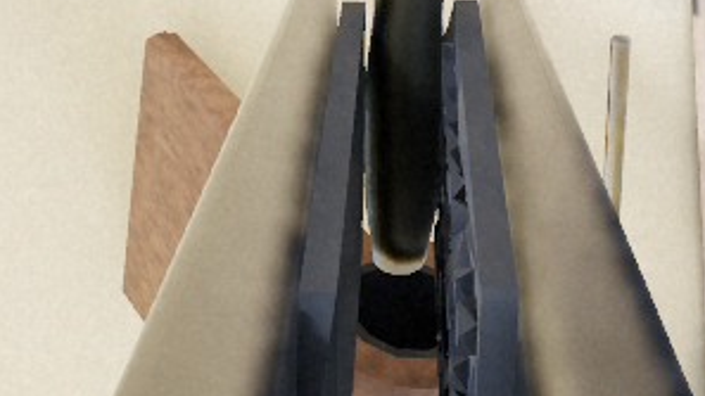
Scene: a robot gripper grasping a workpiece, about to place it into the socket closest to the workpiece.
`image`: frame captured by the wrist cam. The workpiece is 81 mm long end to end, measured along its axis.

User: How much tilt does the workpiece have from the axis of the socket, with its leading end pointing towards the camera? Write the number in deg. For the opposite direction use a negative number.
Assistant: 1
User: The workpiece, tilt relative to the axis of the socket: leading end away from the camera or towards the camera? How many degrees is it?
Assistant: Towards, 1 deg
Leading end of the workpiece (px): (398, 257)
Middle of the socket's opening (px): (406, 306)
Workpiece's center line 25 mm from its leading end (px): (406, 29)
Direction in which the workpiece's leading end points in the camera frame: [0.01, 0.79, 0.61]
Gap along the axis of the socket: 6.1 mm
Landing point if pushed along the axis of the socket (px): (386, 301)
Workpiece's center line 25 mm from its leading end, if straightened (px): (459, 43)
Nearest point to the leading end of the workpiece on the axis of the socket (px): (419, 262)
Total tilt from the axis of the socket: 10 deg
